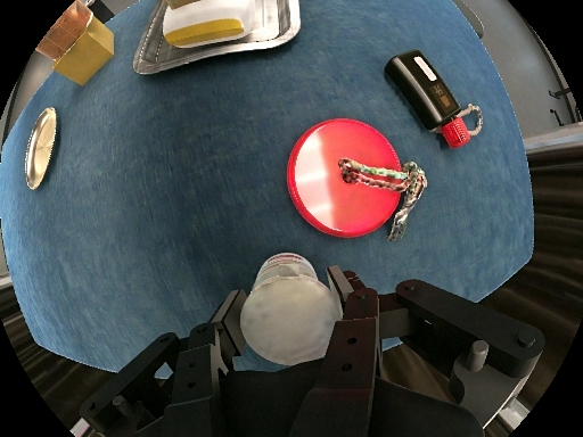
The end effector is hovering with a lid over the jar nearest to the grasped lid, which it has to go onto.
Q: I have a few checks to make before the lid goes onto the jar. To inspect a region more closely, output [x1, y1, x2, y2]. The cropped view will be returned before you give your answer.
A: [210, 240, 350, 380]
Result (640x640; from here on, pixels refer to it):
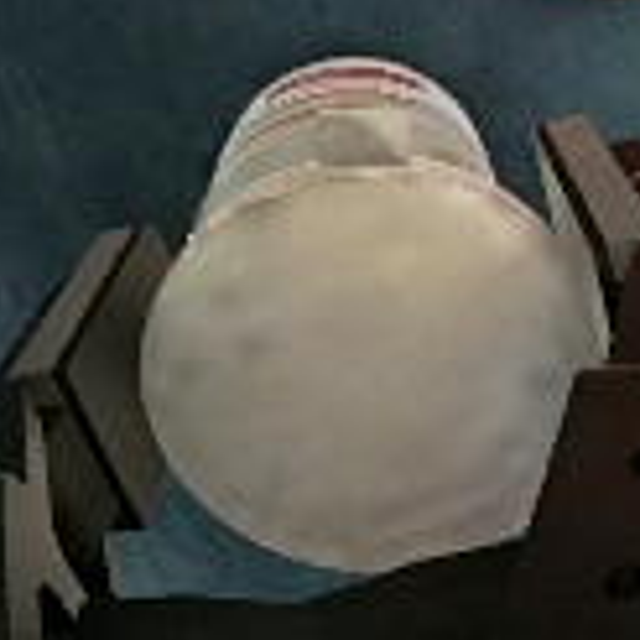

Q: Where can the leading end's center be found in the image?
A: (375, 357)

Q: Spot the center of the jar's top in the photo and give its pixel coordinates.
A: (352, 284)

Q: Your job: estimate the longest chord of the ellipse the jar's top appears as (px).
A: 338 px

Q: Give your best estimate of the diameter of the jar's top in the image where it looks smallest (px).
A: 296 px

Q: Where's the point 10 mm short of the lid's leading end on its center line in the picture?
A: (371, 397)

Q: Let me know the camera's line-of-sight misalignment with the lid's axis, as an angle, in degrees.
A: 27 degrees

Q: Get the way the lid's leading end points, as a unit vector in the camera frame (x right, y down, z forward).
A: [0.04, 0.00, 1.00]

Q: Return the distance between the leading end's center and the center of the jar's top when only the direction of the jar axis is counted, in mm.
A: 23.9 mm

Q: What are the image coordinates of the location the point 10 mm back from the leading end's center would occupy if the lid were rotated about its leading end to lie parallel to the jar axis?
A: (376, 402)

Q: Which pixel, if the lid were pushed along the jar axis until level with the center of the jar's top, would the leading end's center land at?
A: (372, 273)

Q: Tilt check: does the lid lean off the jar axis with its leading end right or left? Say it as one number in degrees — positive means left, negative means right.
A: -3

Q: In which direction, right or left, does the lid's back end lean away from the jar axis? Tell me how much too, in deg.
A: Left, 3 degrees

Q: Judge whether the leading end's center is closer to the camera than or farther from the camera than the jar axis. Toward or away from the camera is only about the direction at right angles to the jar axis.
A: Closer

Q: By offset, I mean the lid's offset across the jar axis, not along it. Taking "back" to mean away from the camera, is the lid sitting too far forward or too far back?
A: too far forward

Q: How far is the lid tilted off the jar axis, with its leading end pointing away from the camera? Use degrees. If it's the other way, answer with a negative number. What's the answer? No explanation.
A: 4
